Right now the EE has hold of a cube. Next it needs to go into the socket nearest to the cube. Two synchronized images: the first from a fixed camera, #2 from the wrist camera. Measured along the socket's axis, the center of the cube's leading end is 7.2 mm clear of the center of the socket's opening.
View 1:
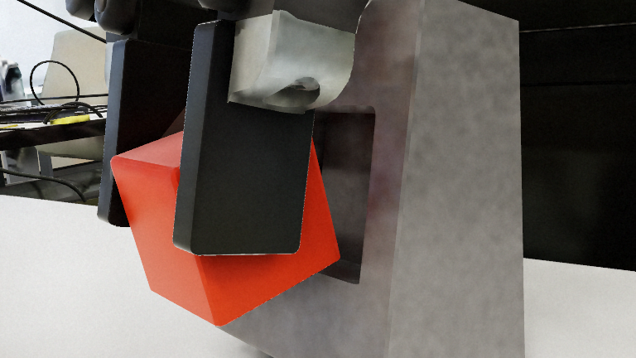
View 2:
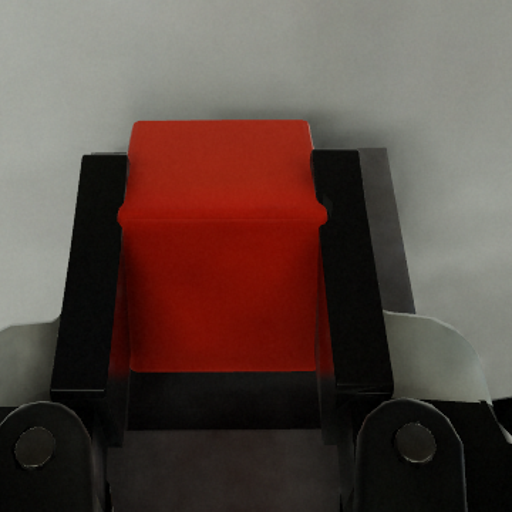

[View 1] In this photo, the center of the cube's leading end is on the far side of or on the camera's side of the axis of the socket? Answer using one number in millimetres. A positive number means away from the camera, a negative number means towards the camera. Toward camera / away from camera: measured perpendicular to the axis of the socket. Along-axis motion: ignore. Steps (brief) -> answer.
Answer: View 1: leading end at [282, 182], socket at [310, 186]
View 2: leading end at [223, 312], socket at [222, 328]
Let g be the gap along the axis, d the offset away from view 1's camera, and s the offset downward in view 1
s ≈ -0.7 mm
In view 1 it looks 5.8 mm out along the axis: 0.78 g + 0.62 d = 5.8
In view 2 it looks 0.3 mm across the axis (right is positive): 1.0 d - 0.04 s = 0.3
Solving: g = 7.2 mm, d = 0.3 mm
Answer: +0.3

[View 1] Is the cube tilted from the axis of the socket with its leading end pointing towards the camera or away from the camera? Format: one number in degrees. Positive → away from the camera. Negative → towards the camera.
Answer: -2

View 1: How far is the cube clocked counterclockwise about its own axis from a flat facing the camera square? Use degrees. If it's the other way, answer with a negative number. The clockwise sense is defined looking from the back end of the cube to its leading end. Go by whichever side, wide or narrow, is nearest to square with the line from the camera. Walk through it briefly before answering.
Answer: Across its leading end, its midline runs from [265, 114] to [299, 245]
Square to the camera, that would run from [254, 117] to [311, 246]
So it's rolled about 19° clockwise
Answer: -19

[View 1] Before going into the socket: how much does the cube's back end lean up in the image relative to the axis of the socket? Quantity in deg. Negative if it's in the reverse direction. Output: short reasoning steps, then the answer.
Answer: Leading end at [282, 182]
20 mm back along its center line: [201, 218]
If it were straight, that would be at [197, 177]
The difference has a component of 41.4 px down in the image
At about 5.25 px/mm, that's 41.4 / 5.25 = 7.9 mm
Its back end leans asin(7.9 / 20) = 23° that way, so its leading end points up in the image
Answer: -23
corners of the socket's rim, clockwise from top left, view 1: [270, 103], [377, 105], [359, 286], [256, 252]
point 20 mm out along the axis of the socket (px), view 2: [220, 271]
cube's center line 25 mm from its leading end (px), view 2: [222, 186]
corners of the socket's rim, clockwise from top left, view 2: [126, 242], [316, 240], [335, 428], [112, 431]
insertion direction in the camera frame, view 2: [0.03, 0.65, 0.76]
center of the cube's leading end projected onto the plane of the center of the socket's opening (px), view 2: [224, 331]
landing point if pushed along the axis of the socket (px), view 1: [310, 183]

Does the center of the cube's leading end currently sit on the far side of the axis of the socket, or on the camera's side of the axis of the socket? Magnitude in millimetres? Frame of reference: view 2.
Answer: camera's side, 0.7 mm

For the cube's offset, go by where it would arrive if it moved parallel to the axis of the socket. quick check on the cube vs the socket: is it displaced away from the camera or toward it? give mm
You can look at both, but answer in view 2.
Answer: toward the camera, 0.7 mm
